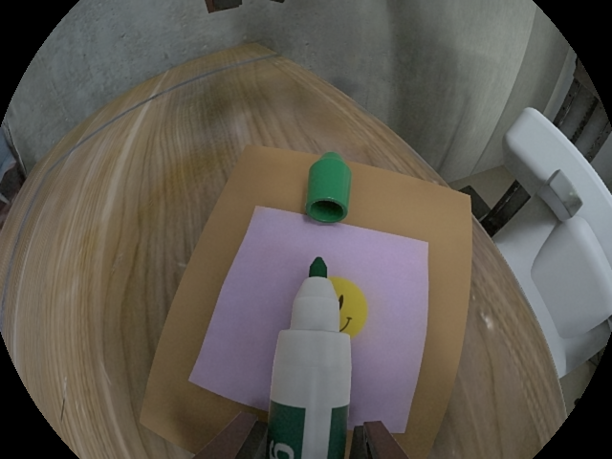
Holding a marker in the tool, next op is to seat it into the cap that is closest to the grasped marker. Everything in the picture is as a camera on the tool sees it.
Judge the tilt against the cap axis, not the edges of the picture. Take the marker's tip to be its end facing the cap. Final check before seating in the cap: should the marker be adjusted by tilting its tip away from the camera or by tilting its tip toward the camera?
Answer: It should be adjusted by tilting its tip 3° toward the camera.
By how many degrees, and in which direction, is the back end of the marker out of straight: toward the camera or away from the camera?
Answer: 3°, toward the camera
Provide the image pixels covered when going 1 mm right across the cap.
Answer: 2.8
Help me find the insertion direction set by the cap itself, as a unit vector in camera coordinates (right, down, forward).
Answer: [0.14, -0.85, 0.51]
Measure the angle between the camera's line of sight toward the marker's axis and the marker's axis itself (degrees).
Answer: 63
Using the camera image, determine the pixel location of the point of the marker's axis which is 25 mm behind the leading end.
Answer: (313, 350)
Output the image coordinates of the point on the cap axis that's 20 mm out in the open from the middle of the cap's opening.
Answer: (320, 262)
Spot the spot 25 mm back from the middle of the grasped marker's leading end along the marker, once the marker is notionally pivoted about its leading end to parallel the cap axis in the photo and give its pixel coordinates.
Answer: (306, 349)
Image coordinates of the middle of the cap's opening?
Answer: (326, 211)
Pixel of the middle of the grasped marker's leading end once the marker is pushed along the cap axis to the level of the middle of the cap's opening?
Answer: (326, 195)
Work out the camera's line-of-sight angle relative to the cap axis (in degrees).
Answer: 54
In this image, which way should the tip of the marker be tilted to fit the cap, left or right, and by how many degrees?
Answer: Right, 4 degrees
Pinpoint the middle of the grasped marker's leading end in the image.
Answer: (318, 257)
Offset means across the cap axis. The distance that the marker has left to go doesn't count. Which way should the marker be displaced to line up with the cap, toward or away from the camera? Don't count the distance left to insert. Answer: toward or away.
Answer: away
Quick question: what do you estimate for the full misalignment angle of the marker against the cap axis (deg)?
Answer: 5
